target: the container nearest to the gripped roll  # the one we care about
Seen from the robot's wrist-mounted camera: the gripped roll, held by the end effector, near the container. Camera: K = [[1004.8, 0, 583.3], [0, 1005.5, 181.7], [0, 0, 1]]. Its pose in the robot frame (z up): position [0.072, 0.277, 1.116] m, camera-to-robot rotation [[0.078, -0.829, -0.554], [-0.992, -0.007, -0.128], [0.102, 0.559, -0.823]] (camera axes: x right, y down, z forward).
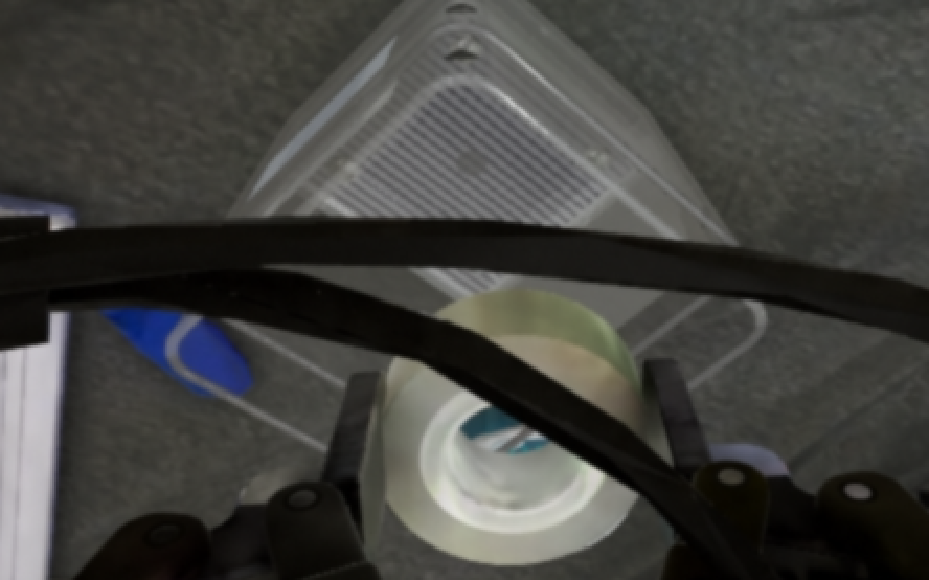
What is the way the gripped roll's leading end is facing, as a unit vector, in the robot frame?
[-0.20, -0.02, -0.98]
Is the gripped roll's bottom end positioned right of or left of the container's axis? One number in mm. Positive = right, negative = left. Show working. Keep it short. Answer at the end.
Leading end at [514, 402], container at [474, 341]
Gap along the axis ≈ 18.5 mm
Pushed straight in, it lands at [510, 341]
Its miss has a component of 35.4 px right
Scale that way ≈ 4.48 px/mm
Offset = 35.4 / 4.48 = 7.9 mm
=> +7.9
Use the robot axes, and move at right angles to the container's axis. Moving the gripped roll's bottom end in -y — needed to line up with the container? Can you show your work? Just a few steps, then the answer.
Move right ≈ -7.9 mm, along [0.06, -1.00, 0.00]
Move away from the camera ≈ -0.6 mm, along [-1.00, -0.06, 0.00]
y: -7.9 × -1.0 + -0.6 × -0.06 = 7.9 mm
=> No
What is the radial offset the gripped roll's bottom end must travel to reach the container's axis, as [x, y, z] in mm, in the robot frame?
[0.1, 7.9, 0.0]
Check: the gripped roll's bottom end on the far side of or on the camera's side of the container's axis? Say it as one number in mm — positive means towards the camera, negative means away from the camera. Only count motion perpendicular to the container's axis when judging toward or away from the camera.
-0.6
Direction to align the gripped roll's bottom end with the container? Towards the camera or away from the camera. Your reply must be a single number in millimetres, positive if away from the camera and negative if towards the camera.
-0.6
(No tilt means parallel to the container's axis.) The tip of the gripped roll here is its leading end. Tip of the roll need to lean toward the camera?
Yes
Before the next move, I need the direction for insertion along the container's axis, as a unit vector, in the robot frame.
[0.00, 0.00, -1.00]
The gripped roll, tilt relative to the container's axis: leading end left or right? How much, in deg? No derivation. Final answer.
1° right
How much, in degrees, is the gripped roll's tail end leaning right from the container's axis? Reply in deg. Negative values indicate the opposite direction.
-1
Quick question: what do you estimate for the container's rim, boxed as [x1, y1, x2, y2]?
[160, 70, 772, 533]
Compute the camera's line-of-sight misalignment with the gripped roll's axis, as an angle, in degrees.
35
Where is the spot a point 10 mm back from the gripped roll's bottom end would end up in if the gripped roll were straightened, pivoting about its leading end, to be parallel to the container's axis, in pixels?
[516, 438]
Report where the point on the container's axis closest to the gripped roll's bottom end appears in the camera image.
[476, 402]
